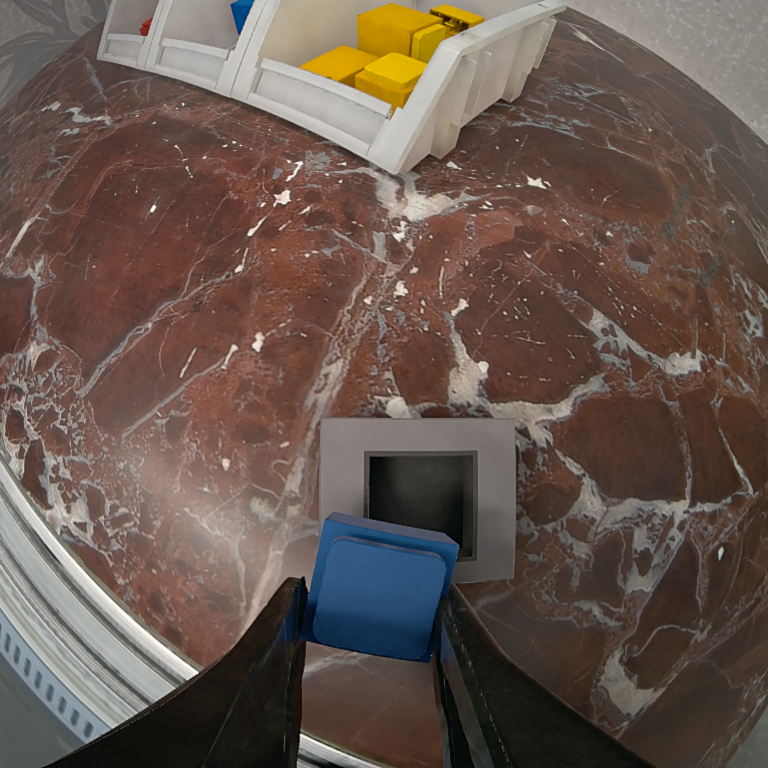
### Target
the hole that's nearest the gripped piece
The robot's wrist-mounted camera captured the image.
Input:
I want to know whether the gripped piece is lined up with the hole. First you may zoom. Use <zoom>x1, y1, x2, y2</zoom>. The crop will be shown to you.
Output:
<zoom>270, 398, 640, 768</zoom>
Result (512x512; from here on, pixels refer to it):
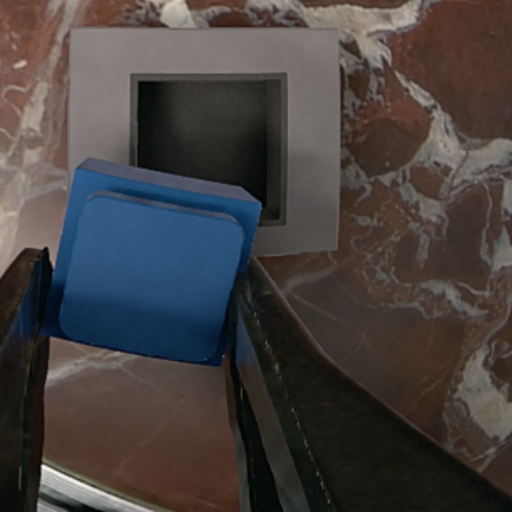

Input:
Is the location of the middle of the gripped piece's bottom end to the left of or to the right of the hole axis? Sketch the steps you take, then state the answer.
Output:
Leading end at (148, 246), hole at (209, 152)
Gap along the axis ≈ 12.9 mm
Pushed straight in, it lands at (148, 230)
Its miss has a component of 61.6 px left
Scale that way ≈ 4.43 px/mm
Offset = 61.6 / 4.43 = 13.9 mm
Final answer: left

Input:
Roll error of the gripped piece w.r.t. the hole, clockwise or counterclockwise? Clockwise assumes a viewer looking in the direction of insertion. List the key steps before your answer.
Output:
Across its leading end, its midline runs from (71, 229) to (225, 259)
Matched to the hole, that would run from (70, 244) to (226, 245)
So it's rolled about 11° clockwise
Final answer: clockwise

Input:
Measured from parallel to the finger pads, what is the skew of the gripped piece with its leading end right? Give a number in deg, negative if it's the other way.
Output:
1

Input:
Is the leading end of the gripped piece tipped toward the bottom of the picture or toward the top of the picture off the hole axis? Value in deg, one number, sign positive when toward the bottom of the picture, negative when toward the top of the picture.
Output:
1

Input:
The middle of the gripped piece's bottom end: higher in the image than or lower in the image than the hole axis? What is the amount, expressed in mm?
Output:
18.3 mm lower

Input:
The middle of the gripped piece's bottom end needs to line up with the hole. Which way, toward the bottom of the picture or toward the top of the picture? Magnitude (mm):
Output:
18.3 mm up

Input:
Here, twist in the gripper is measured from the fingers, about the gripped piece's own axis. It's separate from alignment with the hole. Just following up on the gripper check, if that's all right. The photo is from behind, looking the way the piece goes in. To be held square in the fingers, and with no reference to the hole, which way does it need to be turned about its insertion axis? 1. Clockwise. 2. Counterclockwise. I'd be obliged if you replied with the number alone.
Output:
2

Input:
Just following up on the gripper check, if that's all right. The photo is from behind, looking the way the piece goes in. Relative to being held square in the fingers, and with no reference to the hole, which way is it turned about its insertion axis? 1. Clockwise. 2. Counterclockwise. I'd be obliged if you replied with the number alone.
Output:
1

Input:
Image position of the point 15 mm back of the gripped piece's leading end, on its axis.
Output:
(149, 268)

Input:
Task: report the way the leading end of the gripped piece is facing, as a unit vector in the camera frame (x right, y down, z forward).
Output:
[-0.03, 0.24, 0.97]

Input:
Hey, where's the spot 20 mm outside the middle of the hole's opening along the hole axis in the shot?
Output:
(222, 164)
